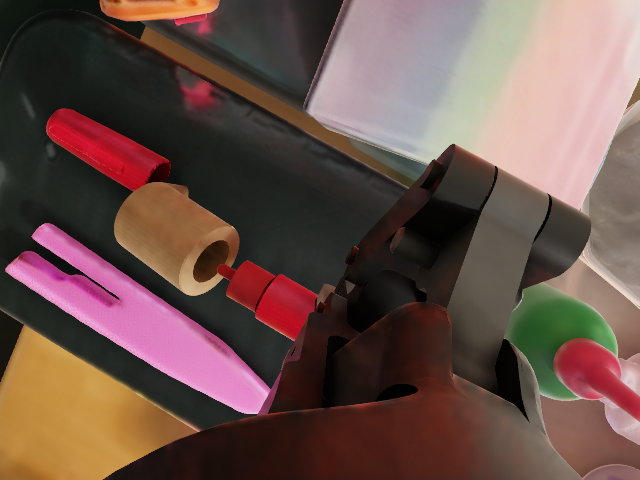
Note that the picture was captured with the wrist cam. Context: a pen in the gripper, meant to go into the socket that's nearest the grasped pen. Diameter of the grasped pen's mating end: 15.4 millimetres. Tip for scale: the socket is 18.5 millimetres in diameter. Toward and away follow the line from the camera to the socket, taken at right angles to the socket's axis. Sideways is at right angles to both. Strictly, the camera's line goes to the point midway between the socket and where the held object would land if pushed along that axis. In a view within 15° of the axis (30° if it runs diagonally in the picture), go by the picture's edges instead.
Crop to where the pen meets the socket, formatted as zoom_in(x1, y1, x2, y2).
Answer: zoom_in(140, 200, 330, 390)
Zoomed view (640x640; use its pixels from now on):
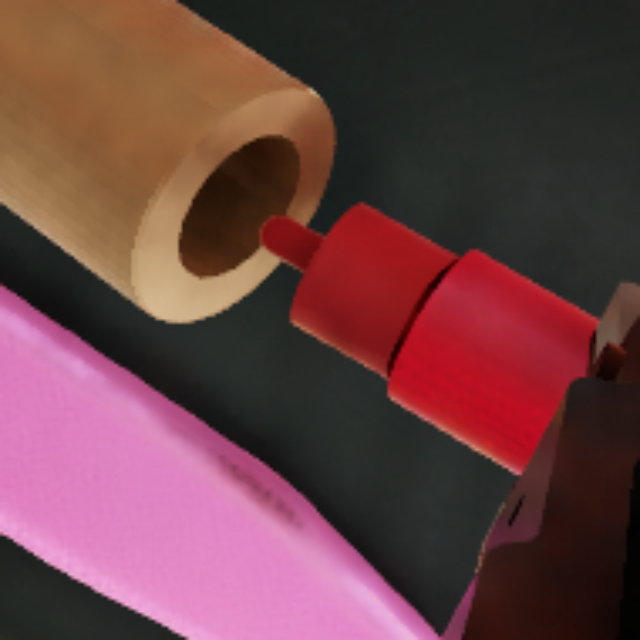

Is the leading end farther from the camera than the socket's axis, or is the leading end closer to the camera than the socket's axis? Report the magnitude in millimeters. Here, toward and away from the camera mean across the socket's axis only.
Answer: 1.6 mm farther

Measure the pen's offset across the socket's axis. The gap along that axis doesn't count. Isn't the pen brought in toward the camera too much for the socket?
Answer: No

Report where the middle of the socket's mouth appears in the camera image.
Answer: (241, 207)

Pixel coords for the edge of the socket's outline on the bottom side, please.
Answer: (190, 275)

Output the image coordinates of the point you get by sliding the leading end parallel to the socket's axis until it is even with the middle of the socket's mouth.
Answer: (246, 213)

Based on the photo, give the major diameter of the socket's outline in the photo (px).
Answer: 166

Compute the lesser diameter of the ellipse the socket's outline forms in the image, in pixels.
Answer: 86

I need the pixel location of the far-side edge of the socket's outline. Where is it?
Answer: (275, 231)

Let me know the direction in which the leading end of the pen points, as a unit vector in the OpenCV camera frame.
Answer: [-0.86, -0.47, 0.17]

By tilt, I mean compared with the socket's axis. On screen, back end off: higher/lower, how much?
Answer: Higher, 4.6°

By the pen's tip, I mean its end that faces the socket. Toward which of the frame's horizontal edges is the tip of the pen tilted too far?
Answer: Toward the bottom edge

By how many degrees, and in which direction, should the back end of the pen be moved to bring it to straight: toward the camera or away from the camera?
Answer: 11.6°, toward the camera

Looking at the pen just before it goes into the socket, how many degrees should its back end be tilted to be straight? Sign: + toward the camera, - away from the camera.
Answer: +11.6°

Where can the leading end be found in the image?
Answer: (263, 225)
